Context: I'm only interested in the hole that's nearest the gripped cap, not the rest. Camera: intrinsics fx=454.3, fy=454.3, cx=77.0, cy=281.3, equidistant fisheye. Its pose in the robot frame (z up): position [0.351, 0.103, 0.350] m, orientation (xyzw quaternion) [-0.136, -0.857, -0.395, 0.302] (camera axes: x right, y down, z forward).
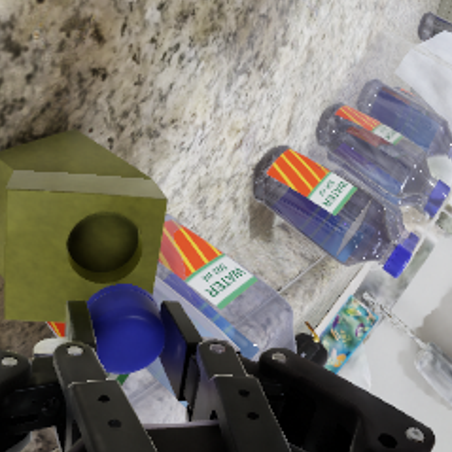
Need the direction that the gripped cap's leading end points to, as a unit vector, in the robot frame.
[-0.55, 0.31, -0.78]

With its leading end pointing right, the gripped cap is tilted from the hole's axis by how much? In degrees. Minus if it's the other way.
0

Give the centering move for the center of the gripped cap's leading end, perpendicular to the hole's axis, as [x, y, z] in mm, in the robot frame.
[-0.9, -16.5, -7.8]

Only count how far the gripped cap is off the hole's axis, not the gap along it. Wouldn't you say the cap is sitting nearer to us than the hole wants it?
No

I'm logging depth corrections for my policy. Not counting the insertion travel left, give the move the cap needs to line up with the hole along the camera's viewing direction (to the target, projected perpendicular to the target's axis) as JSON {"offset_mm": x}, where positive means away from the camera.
{"offset_mm": -18.3}

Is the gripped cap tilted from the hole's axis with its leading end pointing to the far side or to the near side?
near side

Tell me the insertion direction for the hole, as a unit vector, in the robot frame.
[-0.55, 0.38, -0.74]
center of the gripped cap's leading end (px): [119, 317]
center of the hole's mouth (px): [104, 248]
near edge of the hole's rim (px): [96, 212]
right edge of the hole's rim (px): [142, 240]
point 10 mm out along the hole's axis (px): [106, 258]
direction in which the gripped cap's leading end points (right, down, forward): [-0.06, -0.52, 0.85]
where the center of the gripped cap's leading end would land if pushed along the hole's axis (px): [112, 286]
